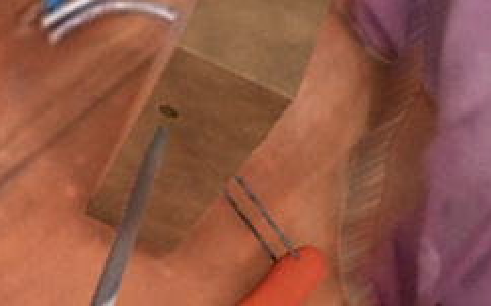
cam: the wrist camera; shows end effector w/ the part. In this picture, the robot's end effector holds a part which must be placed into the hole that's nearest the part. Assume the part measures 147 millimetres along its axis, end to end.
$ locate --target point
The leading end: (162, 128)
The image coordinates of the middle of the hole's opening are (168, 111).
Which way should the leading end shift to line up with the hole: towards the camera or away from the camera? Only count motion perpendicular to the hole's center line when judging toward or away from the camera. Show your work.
Leading end at (162, 128), hole at (168, 111)
Gap along the axis ≈ 6.9 mm
Pushed straight in, it lands at (172, 105)
Its miss has a component of 7.6 px towards the camera
Scale that way ≈ 2.22 px/mm
Offset = 7.6 / 2.22 = 3.4 mm
Final answer: Away

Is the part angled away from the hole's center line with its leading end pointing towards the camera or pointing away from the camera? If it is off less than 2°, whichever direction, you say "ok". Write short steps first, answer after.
Leading end at (162, 128)
30 mm back along its center line: (127, 232)
If it were straight, that would be at (116, 239)
The difference has a component of 8.9 px towards the camera
At about 1.97 px/mm, that's 8.9 / 1.97 = 4.5 mm
Its back end leans asin(4.5 / 30) = 9° that way, so its leading end points away from the camera
Final answer: Away

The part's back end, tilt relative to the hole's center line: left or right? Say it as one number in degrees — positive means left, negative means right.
-3

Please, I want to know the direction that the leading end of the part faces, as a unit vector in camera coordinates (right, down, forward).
[0.27, -0.69, 0.67]

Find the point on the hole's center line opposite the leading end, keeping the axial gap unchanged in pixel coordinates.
(158, 135)
